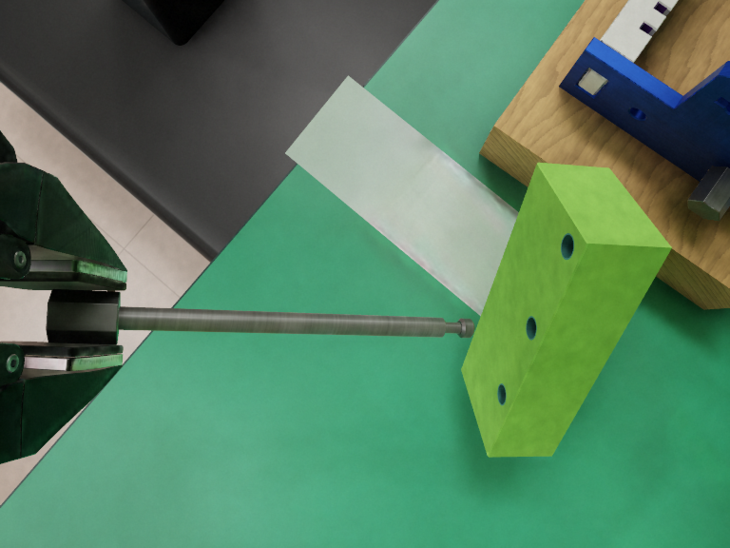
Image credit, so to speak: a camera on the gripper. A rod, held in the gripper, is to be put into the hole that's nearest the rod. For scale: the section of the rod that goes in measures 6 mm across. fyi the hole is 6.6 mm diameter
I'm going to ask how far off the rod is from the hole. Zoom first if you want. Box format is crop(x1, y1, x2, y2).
crop(400, 220, 610, 430)
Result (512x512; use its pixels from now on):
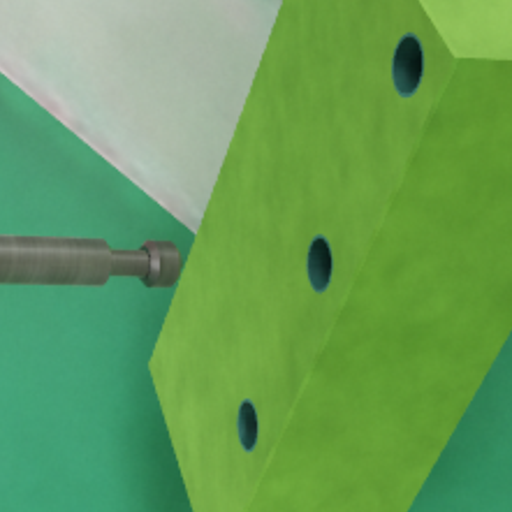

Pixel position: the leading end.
[173, 264]

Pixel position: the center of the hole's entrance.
[319, 263]

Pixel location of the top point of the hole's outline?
[319, 237]

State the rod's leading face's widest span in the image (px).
48 px

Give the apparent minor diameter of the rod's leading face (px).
23 px

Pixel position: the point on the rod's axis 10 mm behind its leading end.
[101, 262]

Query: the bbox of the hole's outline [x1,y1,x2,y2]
[308, 237, 331, 289]

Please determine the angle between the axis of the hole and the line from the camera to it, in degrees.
64°

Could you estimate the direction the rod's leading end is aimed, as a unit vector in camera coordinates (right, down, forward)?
[0.95, 0.05, 0.32]

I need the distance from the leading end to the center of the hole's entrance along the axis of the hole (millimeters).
19.0 mm

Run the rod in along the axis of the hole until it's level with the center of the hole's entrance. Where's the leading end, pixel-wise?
[314, 268]

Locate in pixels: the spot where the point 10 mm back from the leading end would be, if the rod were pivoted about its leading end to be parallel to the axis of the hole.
[97, 262]

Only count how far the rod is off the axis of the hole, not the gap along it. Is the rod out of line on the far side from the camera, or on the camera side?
On the far side from the camera, 1.5 mm.

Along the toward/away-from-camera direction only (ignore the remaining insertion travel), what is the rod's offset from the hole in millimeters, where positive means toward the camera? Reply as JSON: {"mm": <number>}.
{"mm": -1.5}

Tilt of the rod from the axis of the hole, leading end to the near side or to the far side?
Far side

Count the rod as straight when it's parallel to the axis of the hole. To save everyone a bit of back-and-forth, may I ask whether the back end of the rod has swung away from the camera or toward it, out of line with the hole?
Toward
